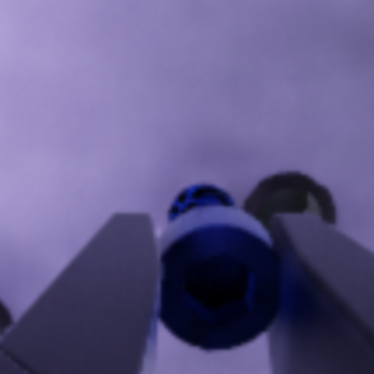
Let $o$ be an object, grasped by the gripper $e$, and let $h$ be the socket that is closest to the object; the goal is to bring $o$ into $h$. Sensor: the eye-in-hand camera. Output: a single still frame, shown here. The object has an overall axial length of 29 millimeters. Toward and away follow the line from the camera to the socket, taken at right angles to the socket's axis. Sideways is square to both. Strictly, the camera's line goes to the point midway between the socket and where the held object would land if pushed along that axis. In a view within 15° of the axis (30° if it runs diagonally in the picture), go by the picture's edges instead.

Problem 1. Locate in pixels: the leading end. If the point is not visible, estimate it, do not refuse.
(202, 215)
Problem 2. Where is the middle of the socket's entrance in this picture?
(289, 220)
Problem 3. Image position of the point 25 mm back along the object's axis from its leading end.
(212, 279)
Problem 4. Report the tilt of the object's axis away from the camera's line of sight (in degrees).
15°
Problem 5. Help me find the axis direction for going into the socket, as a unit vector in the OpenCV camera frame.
[0.05, -0.10, 0.99]
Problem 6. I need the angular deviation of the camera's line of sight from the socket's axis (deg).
18°
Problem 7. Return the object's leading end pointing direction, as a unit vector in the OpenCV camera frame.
[0.10, -0.10, 0.99]
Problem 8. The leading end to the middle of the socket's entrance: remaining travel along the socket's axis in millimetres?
8.1 mm
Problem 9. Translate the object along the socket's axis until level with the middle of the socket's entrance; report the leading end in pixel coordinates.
(196, 200)
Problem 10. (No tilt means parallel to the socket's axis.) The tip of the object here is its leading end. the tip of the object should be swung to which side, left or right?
left
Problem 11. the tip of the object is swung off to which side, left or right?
right
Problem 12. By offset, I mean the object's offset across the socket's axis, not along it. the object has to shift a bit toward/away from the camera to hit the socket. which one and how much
away, 8.4 mm
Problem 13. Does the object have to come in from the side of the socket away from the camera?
No
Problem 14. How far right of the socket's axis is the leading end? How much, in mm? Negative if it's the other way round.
-9.1
